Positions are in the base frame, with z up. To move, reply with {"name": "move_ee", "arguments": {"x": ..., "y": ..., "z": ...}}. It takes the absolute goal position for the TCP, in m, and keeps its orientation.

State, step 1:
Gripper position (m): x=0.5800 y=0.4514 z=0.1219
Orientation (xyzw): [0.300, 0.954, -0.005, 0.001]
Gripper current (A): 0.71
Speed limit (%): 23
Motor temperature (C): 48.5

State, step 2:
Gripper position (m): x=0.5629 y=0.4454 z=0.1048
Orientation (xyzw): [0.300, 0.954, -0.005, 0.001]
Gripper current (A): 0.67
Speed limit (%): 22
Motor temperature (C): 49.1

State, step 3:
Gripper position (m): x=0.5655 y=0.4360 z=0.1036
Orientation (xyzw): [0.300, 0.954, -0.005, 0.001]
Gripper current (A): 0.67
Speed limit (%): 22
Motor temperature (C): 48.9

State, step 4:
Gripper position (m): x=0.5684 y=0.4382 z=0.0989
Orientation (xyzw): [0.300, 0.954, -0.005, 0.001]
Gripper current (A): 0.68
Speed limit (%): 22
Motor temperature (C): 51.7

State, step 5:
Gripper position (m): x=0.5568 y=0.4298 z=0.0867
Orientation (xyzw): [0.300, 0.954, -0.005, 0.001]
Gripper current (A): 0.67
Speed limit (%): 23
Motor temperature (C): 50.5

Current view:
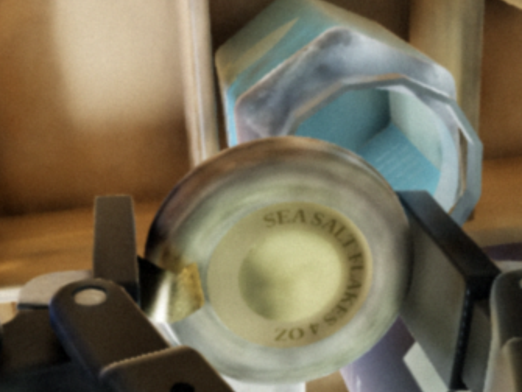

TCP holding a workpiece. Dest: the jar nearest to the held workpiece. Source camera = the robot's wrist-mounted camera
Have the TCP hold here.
{"name": "move_ee", "arguments": {"x": 0.5568, "y": 0.4298, "z": 0.0867}}
